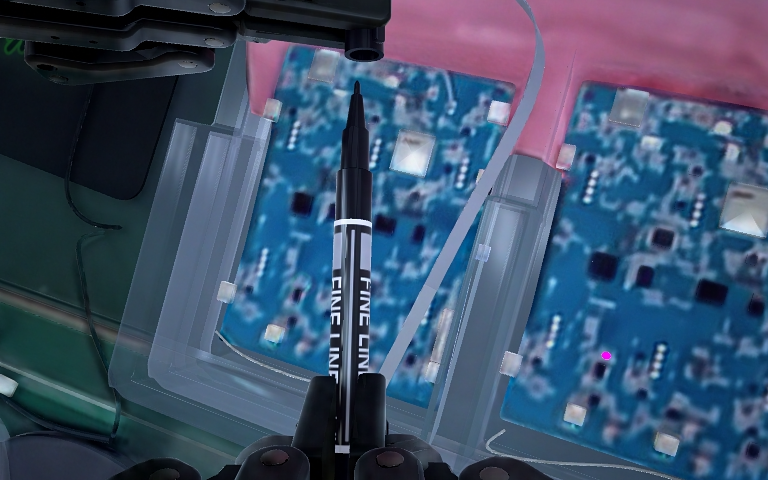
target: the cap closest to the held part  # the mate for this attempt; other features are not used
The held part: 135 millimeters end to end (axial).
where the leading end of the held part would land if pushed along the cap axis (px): (357,54)
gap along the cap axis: 7.5 mm

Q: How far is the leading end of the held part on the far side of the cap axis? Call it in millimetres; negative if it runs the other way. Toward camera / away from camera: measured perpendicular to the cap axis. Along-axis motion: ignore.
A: -0.1

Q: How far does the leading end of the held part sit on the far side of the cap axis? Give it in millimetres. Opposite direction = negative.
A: -0.1
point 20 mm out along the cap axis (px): (362,126)
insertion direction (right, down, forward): [0.02, -1.00, 0.08]
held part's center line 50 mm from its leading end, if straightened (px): (353,263)
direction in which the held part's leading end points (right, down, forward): [0.02, -0.98, 0.19]
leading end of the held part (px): (357,80)

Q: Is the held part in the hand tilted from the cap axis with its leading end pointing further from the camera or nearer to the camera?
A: further

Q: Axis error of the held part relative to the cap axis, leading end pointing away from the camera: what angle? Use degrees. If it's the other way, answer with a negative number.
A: +6
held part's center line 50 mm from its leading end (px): (351,260)
